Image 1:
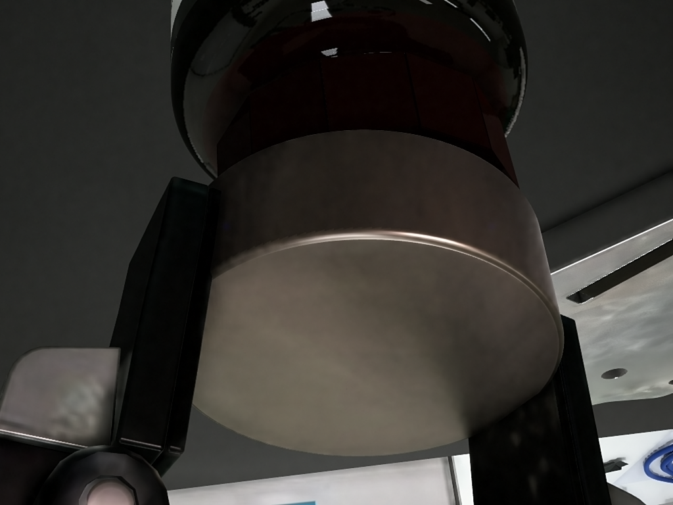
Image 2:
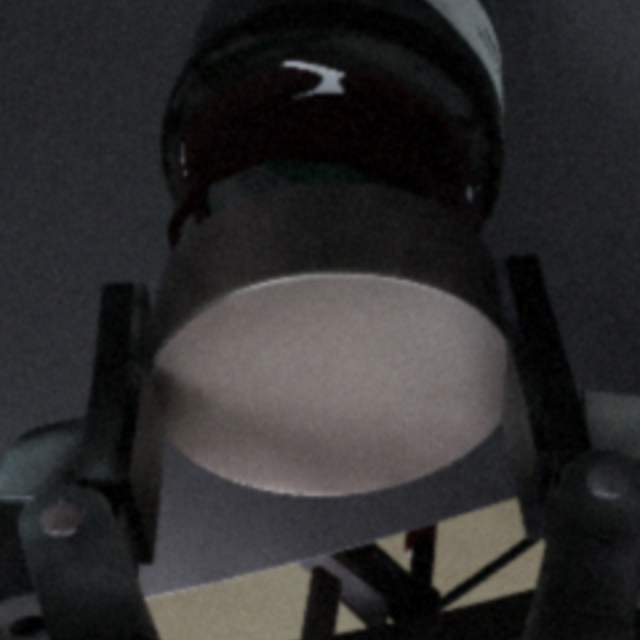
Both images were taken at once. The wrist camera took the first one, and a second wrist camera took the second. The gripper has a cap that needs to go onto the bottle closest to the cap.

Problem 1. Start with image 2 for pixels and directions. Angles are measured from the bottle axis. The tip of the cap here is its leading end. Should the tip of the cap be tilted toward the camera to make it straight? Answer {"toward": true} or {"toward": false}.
{"toward": false}
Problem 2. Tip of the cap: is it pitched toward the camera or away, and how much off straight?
Toward, 2.7°
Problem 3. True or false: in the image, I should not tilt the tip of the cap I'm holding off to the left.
True
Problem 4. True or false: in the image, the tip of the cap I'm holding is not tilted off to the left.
False
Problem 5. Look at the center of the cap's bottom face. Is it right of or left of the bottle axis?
right
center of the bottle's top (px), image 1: (370, 227)
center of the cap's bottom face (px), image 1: (359, 266)
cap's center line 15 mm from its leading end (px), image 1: (361, 348)
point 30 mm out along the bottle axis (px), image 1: (396, 402)
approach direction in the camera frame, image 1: [-0.10, -0.84, 0.54]
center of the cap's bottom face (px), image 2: (328, 309)
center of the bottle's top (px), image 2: (311, 266)
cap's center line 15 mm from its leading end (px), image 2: (332, 383)
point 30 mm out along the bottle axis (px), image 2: (285, 404)
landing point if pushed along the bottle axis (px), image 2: (333, 272)
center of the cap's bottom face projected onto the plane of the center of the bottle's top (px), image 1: (353, 219)
